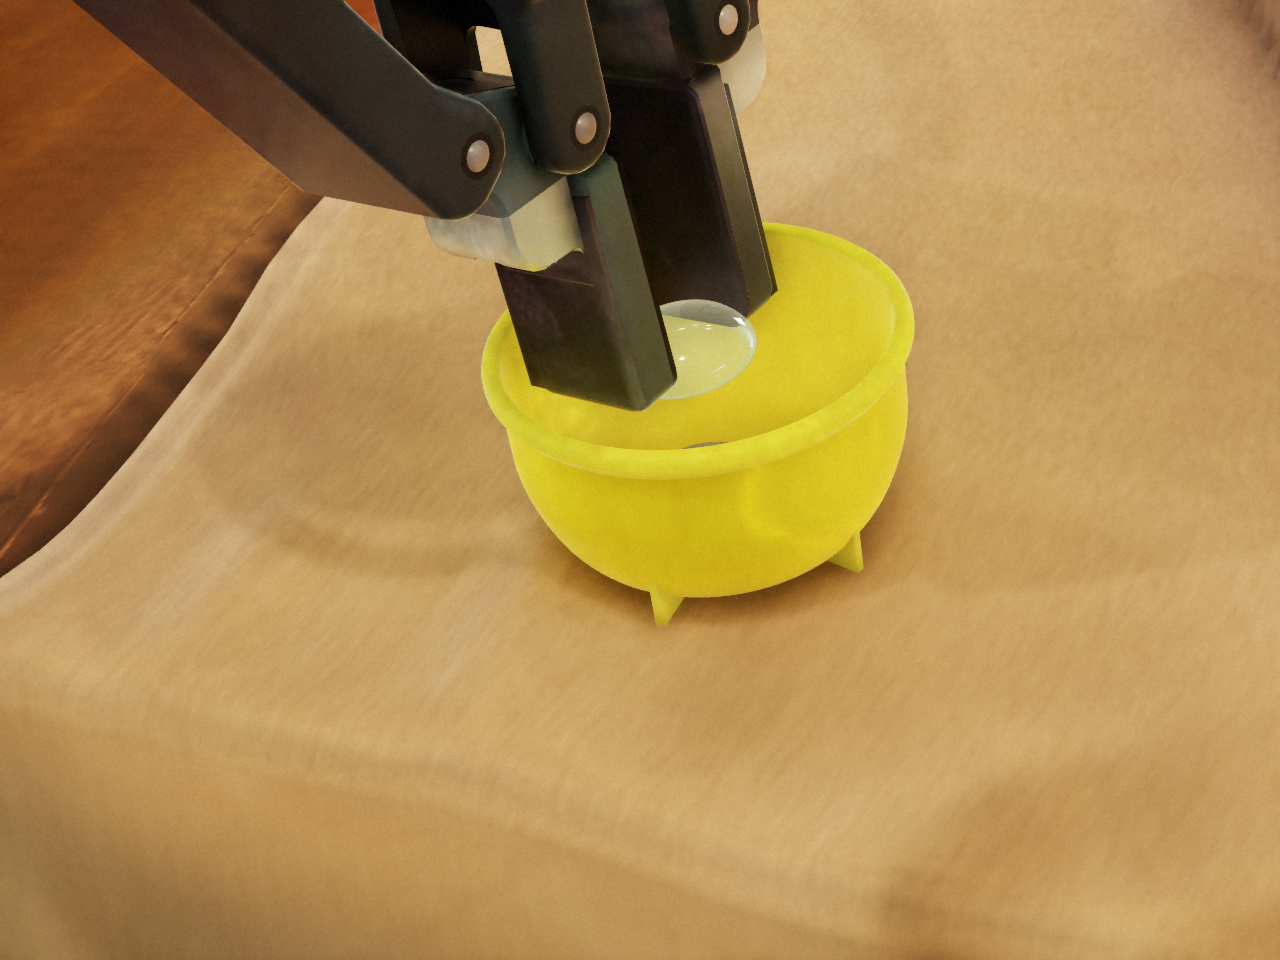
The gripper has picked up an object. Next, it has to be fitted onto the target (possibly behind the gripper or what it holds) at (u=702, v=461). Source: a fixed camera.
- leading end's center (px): (686, 367)
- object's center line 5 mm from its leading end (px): (680, 336)
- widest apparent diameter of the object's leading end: 144 px
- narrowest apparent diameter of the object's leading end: 73 px
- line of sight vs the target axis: 55°
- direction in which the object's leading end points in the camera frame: [0.20, 0.82, 0.54]
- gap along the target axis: 15.9 mm
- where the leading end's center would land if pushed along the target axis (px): (702, 460)
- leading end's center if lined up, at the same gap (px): (687, 368)
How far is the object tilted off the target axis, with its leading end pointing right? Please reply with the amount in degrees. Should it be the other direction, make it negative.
3
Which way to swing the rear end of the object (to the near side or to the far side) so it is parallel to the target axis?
near side
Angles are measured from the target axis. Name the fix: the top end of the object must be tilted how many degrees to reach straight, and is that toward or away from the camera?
2 degrees toward the camera
